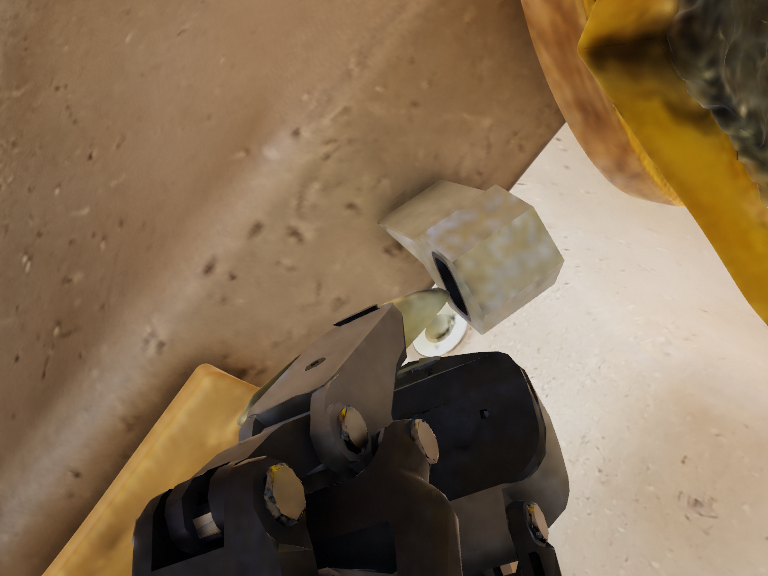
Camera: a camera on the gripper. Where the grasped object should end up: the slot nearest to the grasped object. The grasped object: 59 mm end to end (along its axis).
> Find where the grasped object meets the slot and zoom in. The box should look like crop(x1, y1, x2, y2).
crop(380, 220, 500, 340)
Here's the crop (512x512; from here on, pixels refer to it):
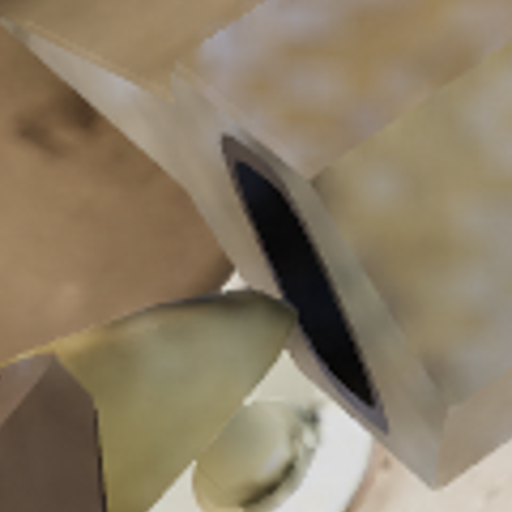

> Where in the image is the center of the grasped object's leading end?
(291,300)

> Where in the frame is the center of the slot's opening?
(303,283)

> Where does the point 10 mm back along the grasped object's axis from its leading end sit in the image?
(149,396)

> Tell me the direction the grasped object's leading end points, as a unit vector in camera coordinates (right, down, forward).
[0.82, -0.55, 0.15]

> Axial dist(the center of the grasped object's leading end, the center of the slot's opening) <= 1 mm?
Yes

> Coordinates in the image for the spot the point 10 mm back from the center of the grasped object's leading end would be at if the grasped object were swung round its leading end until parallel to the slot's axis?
(150,398)

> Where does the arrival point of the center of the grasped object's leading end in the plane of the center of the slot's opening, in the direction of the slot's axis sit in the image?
(299,295)

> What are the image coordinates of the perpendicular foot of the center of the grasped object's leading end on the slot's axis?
(294,289)

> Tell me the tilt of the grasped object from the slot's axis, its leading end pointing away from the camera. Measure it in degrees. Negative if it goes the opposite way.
-0.7
